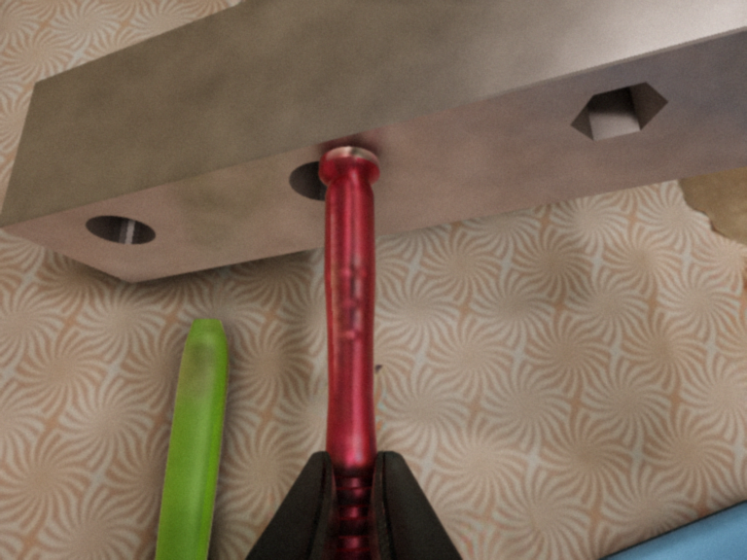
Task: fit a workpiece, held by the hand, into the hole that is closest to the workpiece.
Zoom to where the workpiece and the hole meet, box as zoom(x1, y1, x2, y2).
zoom(210, 10, 560, 360)
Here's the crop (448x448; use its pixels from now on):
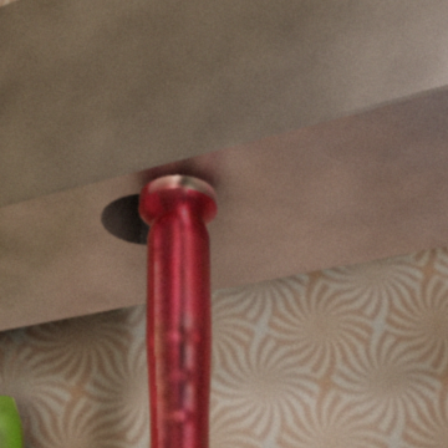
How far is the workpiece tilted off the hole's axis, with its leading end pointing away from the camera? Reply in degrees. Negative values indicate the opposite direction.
+2
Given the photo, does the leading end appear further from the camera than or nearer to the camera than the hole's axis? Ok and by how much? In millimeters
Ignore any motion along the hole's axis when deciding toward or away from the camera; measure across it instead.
Nearer, 10 mm
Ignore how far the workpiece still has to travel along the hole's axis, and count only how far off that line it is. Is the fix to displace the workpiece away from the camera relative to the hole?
Yes
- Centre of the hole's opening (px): (149, 220)
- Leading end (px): (178, 194)
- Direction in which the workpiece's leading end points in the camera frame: [-0.02, -0.92, 0.39]
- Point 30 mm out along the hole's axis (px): (147, 372)
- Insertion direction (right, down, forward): [-0.02, -0.93, 0.36]
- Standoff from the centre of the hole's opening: 1 mm
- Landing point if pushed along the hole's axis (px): (178, 190)
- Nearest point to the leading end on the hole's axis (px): (149, 224)
